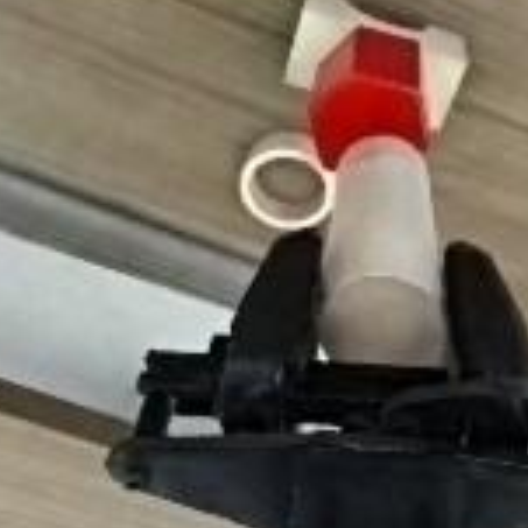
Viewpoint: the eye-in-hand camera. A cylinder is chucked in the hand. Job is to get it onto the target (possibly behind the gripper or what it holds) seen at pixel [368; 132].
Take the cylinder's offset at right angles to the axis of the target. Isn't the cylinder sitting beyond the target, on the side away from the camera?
Yes
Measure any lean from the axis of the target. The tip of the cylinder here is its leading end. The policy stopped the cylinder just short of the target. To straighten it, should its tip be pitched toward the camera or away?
Its tip should be pitched toward the camera.
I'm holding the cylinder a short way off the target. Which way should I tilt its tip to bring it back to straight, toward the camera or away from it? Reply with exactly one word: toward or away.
toward
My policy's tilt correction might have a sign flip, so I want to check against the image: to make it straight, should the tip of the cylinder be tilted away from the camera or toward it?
The tip should be tilted toward the camera.
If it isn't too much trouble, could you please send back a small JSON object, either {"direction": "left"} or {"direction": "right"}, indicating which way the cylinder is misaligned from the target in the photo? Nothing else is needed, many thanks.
{"direction": "right"}
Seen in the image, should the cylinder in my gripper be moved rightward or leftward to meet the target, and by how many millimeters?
Leftward, 5.0 mm
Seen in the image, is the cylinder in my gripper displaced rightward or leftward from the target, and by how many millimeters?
Rightward, 5.0 mm
